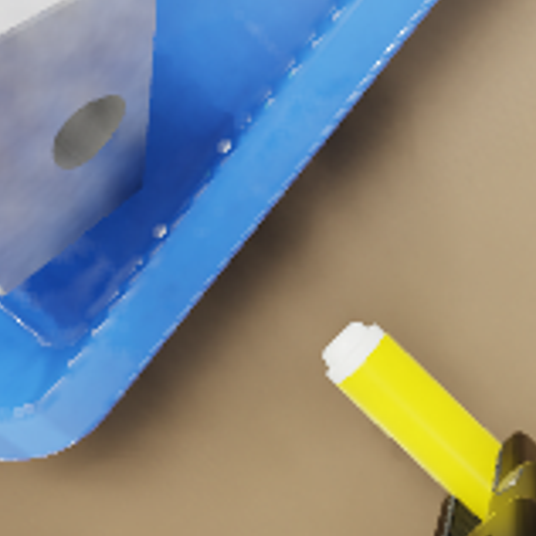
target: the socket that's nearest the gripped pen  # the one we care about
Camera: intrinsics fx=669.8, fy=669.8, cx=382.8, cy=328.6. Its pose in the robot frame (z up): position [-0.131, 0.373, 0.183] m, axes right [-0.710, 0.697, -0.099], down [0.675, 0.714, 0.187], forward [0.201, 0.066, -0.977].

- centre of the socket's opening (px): (89, 132)
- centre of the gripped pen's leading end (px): (337, 337)
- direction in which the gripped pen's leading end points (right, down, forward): [-0.72, -0.69, -0.11]
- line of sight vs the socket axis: 65 degrees
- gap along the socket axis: 67.2 mm
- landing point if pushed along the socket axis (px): (93, 126)

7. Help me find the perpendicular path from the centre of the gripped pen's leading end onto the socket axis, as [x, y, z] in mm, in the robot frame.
[1.6, 0.1, 0.2]

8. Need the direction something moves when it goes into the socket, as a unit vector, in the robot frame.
[0.08, -1.00, 0.00]

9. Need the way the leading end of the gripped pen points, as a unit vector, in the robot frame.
[0.02, -1.00, 0.05]

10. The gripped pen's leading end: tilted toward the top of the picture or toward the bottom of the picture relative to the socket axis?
up

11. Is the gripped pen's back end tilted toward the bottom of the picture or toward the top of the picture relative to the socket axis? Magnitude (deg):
down, 3 degrees
